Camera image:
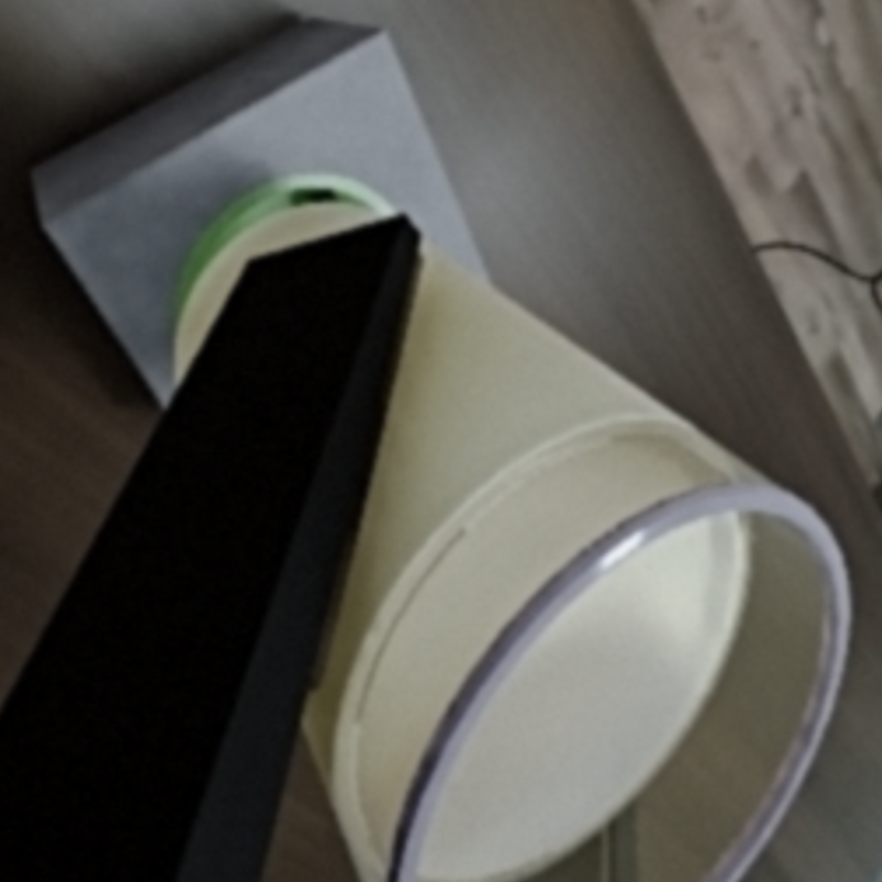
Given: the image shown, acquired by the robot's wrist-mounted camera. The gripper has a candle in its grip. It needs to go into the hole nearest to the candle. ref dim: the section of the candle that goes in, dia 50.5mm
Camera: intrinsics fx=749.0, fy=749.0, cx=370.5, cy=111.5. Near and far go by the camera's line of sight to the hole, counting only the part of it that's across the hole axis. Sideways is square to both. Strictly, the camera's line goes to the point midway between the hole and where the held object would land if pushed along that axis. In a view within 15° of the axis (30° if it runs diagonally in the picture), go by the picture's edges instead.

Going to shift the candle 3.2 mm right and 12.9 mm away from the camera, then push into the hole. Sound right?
Yes. It's already straight, so go ahead.
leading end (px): x=309, y=329
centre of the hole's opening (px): x=303, y=297
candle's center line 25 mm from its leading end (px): x=367, y=401
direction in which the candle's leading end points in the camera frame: [-0.43, -0.19, 0.89]
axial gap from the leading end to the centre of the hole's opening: 29.9 mm
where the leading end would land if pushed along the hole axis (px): x=258, y=270
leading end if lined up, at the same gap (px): x=360, y=358
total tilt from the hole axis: 2 degrees
